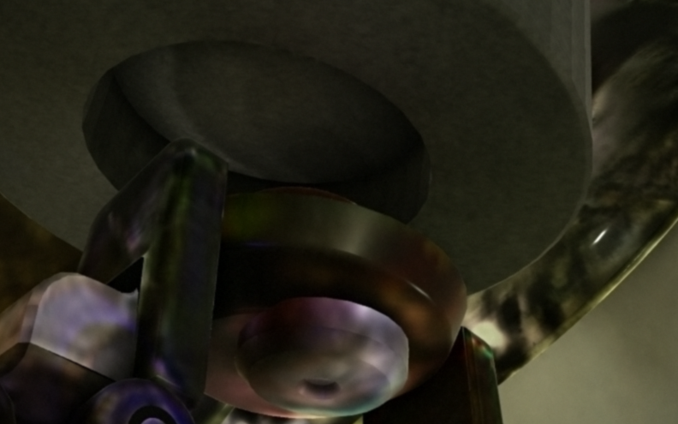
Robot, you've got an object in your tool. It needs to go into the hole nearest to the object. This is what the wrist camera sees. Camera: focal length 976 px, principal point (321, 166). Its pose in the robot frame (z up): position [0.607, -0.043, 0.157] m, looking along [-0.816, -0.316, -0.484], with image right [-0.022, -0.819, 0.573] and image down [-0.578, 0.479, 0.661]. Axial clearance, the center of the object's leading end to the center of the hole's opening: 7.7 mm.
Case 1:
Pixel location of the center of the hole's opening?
(255, 163)
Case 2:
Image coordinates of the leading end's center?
(302, 232)
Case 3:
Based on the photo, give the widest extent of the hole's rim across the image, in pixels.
355
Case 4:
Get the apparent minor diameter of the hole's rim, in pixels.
204
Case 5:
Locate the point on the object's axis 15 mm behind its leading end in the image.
(291, 320)
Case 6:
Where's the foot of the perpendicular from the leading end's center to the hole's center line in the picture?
(245, 206)
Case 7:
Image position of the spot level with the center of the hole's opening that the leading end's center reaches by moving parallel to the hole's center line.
(310, 189)
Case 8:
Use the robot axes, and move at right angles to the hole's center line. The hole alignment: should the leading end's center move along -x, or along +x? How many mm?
5 mm +x
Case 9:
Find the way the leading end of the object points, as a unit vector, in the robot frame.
[-0.07, -0.64, -0.76]
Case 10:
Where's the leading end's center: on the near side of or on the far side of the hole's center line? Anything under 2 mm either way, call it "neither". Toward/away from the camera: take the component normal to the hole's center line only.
far side
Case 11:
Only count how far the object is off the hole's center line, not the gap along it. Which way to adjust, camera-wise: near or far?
Near.
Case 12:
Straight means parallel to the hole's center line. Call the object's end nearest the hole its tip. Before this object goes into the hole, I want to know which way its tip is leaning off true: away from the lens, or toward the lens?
Away from the lens
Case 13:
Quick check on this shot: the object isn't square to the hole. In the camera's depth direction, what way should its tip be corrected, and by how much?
Toward the camera, 4°
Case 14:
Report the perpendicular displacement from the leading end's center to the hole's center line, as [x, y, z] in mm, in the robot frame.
[5.4, 5.8, -5.6]
